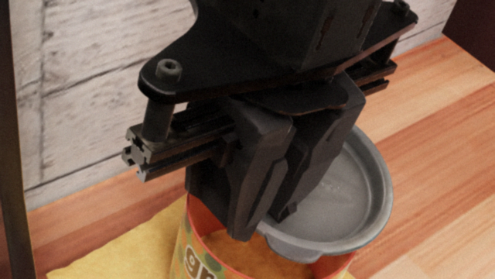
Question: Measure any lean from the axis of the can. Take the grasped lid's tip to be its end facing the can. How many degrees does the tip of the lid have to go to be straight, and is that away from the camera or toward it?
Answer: 3.2°, toward the camera
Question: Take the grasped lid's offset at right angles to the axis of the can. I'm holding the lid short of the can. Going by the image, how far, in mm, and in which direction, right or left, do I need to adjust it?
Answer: 3.8 mm, left
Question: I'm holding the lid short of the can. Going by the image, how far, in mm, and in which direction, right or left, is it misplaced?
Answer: 3.8 mm, right
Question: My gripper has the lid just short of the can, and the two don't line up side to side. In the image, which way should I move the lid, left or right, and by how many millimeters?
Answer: Left, 3.8 mm
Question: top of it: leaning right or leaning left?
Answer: right
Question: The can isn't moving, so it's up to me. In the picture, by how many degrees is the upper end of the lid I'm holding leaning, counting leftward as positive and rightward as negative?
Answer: -7.0°
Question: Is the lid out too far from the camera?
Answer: Yes
